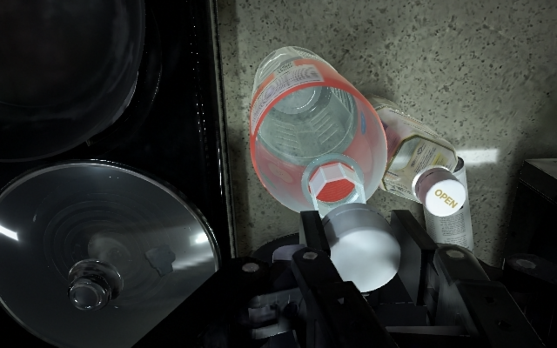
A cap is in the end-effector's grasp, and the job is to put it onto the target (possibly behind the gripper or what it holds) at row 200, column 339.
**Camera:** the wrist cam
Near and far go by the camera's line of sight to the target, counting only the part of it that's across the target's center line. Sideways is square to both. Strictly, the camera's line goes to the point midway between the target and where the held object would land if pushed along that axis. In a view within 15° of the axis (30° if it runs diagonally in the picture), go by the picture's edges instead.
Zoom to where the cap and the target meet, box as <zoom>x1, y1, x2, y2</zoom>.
<zoom>270, 150, 410, 290</zoom>
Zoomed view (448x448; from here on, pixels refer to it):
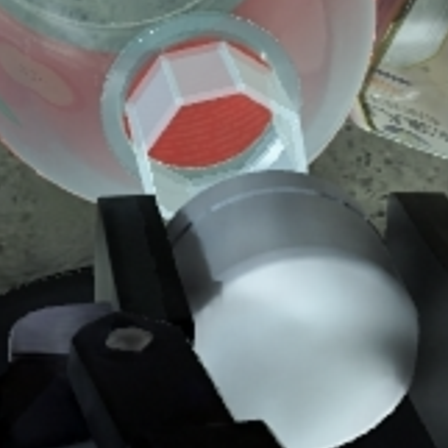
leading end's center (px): (264, 271)
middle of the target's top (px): (223, 163)
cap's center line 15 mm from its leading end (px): (289, 336)
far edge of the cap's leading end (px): (299, 359)
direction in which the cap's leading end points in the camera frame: [-0.04, -0.40, 0.92]
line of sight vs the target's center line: 28°
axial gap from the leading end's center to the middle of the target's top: 21.4 mm
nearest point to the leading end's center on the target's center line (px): (251, 236)
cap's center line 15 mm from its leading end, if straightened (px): (290, 335)
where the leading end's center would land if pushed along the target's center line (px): (235, 196)
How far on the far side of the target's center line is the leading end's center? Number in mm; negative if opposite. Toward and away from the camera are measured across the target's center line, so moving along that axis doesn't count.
5.8
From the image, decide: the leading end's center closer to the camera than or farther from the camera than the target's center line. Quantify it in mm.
5.8 mm farther
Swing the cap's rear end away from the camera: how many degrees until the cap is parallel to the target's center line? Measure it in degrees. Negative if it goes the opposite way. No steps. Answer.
-1
